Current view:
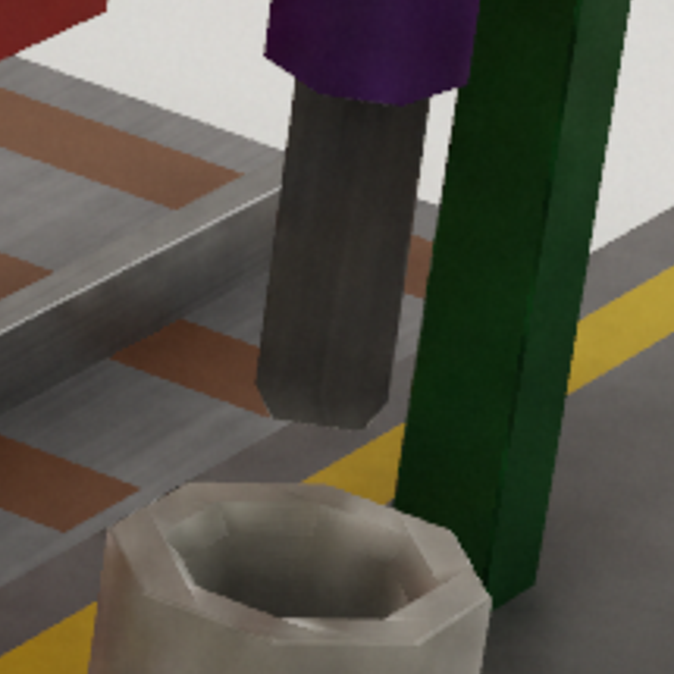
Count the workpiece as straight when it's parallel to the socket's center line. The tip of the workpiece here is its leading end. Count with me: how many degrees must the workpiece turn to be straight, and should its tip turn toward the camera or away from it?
7 degrees, toward the camera.
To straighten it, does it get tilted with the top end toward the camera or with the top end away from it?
Top away
